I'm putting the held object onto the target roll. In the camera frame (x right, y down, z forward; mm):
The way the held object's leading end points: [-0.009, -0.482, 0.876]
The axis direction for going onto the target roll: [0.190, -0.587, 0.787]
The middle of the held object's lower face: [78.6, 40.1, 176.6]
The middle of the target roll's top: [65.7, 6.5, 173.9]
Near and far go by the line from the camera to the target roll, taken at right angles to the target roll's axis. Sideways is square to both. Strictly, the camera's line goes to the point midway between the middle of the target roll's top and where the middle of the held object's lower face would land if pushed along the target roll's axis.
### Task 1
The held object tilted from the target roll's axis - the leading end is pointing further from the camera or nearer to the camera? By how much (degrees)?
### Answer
4° further
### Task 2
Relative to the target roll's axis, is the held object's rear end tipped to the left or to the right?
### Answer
right
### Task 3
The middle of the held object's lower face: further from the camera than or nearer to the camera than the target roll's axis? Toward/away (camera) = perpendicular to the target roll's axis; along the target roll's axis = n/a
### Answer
further
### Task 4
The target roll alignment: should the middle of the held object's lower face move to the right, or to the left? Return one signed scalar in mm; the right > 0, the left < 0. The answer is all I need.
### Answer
-5
